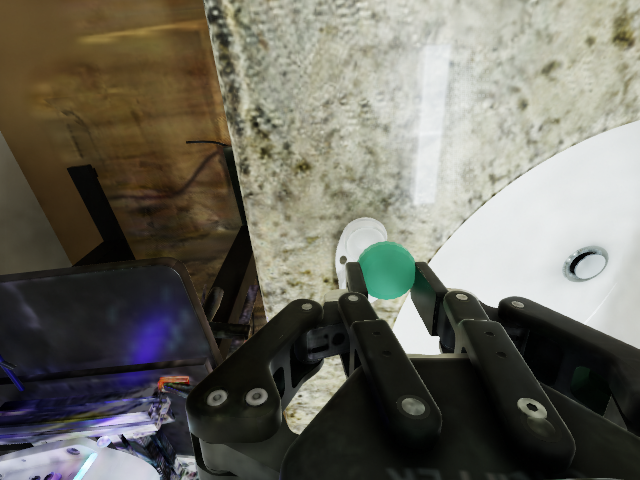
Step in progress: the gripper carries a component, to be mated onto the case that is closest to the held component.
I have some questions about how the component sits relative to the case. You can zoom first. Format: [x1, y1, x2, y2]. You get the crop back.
[320, 220, 450, 350]
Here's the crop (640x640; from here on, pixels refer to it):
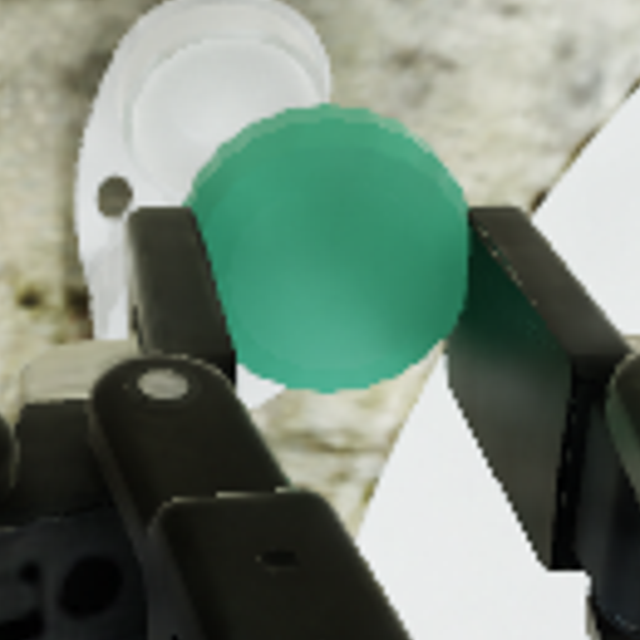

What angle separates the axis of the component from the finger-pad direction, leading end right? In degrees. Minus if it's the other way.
3

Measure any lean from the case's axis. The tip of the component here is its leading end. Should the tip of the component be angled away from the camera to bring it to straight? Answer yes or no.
no

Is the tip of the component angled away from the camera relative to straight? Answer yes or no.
yes

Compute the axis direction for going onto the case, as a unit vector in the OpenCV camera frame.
[-0.01, -0.47, 0.88]

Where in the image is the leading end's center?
(320, 238)

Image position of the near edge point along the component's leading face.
(281, 108)

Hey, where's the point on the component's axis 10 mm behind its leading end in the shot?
(332, 276)

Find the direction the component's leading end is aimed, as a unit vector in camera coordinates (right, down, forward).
[0.07, -0.31, 0.95]

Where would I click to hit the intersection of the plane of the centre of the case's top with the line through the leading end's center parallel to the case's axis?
(276, 109)

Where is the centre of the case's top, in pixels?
(225, 121)

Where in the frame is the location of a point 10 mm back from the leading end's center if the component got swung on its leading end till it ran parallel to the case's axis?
(338, 291)

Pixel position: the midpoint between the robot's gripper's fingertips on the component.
(318, 281)
